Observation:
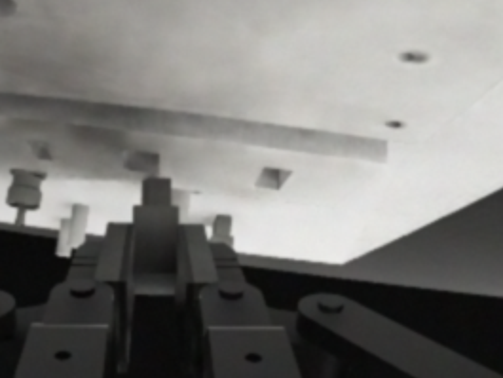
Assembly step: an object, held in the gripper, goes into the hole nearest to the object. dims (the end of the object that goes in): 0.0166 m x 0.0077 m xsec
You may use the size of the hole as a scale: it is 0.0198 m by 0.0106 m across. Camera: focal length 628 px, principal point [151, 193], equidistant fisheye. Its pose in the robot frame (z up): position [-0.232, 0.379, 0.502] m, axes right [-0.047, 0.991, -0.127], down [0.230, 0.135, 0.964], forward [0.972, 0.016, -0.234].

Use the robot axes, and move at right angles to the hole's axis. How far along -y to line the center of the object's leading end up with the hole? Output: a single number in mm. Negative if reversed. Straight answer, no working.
+5.4
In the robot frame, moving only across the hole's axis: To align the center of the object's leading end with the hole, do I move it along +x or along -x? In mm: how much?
0.0 mm
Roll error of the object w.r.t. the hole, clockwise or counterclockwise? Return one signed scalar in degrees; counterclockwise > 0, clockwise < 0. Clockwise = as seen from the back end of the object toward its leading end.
0
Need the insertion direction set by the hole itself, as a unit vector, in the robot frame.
[0.00, 0.00, -1.00]
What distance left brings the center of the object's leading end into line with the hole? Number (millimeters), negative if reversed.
+5.4
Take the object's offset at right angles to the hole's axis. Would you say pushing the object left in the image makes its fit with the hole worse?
No
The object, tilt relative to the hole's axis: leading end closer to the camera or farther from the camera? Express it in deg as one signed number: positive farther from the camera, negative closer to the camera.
+10
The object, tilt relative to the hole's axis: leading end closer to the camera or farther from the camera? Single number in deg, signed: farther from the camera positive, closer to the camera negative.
+10
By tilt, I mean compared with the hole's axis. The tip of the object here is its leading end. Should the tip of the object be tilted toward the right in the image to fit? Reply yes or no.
yes
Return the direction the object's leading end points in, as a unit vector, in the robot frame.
[0.18, -0.10, -0.98]
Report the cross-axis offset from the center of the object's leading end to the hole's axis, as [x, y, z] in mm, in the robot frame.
[0.0, -5.4, 0.0]
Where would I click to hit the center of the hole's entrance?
[140, 162]
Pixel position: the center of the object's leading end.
[156, 190]
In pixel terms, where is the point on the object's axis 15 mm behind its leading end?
[155, 242]
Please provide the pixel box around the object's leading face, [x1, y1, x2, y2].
[141, 177, 171, 202]
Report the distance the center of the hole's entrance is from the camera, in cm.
17.4 cm
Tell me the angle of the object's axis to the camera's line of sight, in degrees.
66
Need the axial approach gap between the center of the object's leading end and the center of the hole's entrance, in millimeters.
7.3
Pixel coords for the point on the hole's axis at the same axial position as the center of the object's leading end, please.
[136, 187]
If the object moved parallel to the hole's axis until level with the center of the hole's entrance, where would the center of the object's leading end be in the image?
[159, 165]
